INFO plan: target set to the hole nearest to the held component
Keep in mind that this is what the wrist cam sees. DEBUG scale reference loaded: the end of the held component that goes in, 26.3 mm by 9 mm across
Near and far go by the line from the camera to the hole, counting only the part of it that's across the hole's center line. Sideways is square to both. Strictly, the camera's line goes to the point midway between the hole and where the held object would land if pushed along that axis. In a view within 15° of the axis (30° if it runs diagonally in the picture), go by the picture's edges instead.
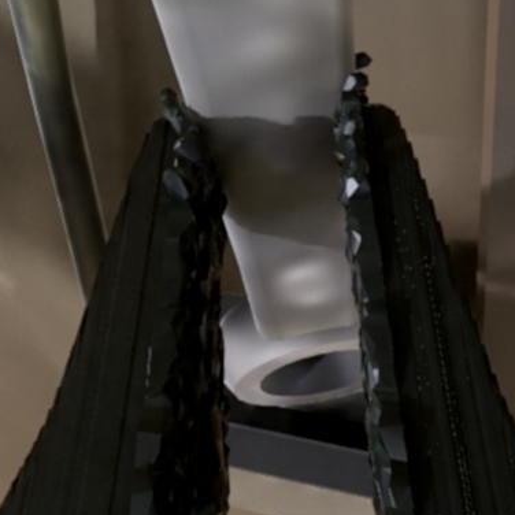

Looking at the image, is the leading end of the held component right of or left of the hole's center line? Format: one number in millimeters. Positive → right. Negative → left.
4.5
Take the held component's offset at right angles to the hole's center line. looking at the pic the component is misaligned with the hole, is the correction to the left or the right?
to the left
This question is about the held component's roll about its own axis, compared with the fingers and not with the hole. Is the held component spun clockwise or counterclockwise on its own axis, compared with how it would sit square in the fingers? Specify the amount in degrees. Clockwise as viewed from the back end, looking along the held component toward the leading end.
11° counterclockwise
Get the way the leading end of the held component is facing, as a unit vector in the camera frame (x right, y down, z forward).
[0.15, 0.55, 0.82]
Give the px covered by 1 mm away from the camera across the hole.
6.5
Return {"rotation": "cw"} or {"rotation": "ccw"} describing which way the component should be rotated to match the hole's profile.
{"rotation": "cw"}
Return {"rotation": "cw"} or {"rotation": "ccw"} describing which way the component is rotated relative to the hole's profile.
{"rotation": "ccw"}
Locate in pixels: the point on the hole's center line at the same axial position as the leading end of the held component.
(287, 372)
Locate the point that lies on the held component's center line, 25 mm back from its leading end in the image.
(309, 312)
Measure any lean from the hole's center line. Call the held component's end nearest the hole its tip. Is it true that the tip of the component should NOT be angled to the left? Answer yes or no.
yes
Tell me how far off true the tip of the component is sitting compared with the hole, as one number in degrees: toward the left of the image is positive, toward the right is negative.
3°
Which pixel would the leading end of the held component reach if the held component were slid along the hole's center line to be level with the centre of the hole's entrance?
(333, 403)
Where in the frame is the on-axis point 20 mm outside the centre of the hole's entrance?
(285, 370)
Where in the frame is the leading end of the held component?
(320, 370)
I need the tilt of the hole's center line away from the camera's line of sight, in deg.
16
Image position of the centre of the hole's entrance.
(303, 405)
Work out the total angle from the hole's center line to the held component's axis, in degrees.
3
